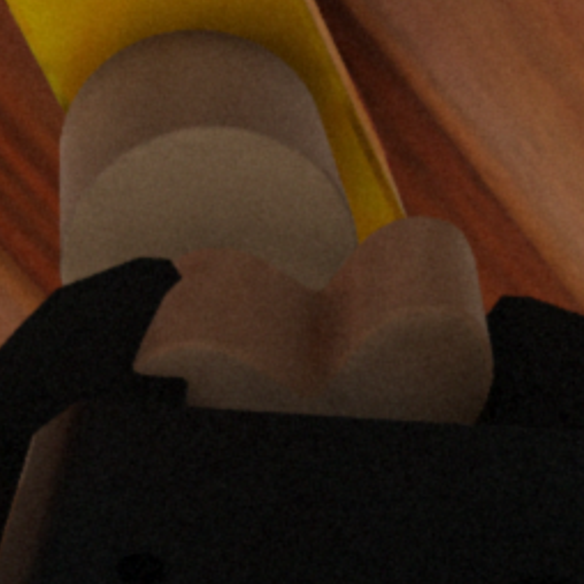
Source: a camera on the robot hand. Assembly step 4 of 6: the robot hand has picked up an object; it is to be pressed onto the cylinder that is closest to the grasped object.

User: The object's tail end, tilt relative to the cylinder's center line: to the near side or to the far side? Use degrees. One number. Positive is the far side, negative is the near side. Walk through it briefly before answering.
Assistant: If it were straight, the object would be seen about 29° from end-on
It's seen about 19° from end-on
Its tail end leans 29 - 19 = 10° to the near side, so its leading end points to the far side
Final answer: -10
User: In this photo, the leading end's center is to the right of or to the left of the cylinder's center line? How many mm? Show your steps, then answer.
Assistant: Leading end at [336, 382], cylinder at [212, 265]
Gap along the axis ≈ 30.6 mm
Pushed straight on, it lands at [297, 233]
Its miss has a component of 90.2 px right
Scale that way ≈ 10.53 px/mm
Offset = 90.2 / 10.53 = 8.6 mm
Final answer: 8.6 mm right
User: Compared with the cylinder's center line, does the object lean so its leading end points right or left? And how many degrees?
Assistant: 6° right
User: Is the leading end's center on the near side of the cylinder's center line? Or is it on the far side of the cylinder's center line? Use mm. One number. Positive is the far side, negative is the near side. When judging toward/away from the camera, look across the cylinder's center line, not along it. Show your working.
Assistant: Leading end at [336, 382], cylinder at [212, 265]
Gap along the axis ≈ 30.6 mm
Pushed straight on, it lands at [297, 233]
Its miss has a component of 12.7 px to the near side
Scale that way ≈ 9.5 px/mm
Offset = 12.7 / 9.5 = 1.3 mm
Final answer: -1.3
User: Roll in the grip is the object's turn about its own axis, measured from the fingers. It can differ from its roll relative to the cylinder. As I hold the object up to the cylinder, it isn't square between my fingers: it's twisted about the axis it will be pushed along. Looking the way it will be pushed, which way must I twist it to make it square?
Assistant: Clockwise
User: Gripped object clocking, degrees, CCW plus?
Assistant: +14°
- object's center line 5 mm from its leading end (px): [335, 403]
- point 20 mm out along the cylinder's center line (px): [227, 361]
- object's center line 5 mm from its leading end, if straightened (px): [344, 411]
